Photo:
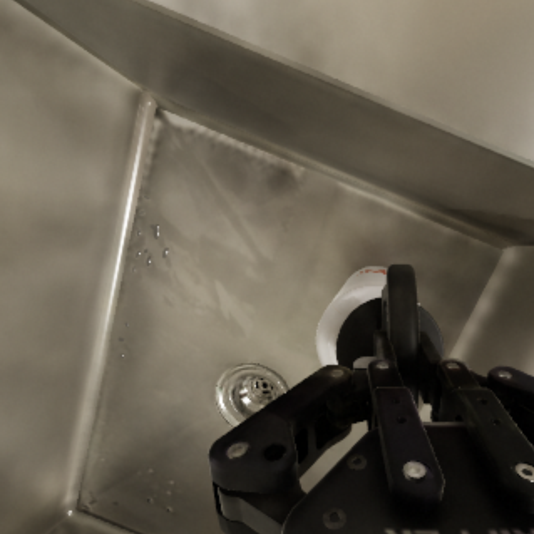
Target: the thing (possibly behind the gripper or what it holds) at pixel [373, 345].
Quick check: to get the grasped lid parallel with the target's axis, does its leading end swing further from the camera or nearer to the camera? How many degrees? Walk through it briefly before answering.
Leading end at (385, 348)
50 mm back along its center line: (398, 352)
If it were straight, that would be at (388, 379)
The difference has a component of 25.0 px nearer to the camera
At about 1.75 px/mm, that's 25.0 / 1.75 = 14.3 mm
Its rear end leans asin(14.3 / 50) = 17° that way, so its leading end points further from the camera
So: nearer, 17°

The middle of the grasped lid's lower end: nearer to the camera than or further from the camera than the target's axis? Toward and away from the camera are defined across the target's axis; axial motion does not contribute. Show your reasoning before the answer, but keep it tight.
Leading end at (385, 348), target at (373, 345)
Gap along the axis ≈ 20.0 mm
Pushed straight on, it lands at (384, 339)
Its miss has a component of 6.1 px nearer to the camera
Scale that way ≈ 1.26 px/mm
Offset = 6.1 / 1.26 = 4.8 mm
So: nearer

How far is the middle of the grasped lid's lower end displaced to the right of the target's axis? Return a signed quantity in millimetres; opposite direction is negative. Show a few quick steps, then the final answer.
Leading end at (385, 348), target at (373, 345)
Gap along the axis ≈ 20.0 mm
Pushed straight on, it lands at (384, 339)
Its miss has a component of 11.2 px to the right
Scale that way ≈ 1.33 px/mm
Offset = 11.2 / 1.33 = 8.4 mm
So: 8.4

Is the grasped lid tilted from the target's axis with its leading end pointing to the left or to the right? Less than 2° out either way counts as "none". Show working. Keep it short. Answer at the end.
Leading end at (385, 348)
50 mm back along its center line: (398, 352)
If it were straight, that would be at (388, 379)
The difference has a component of 11.2 px to the right
At about 1.89 px/mm, that's 11.2 / 1.89 = 5.9 mm
Its rear end leans asin(5.9 / 50) = 7° that way, so its leading end points to the left
So: left
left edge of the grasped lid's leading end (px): (335, 349)
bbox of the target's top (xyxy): [317, 289, 430, 396]
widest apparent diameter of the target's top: 113 px
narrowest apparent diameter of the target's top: 106 px
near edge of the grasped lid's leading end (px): (382, 298)
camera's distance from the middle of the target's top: 24.1 cm
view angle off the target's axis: 19°
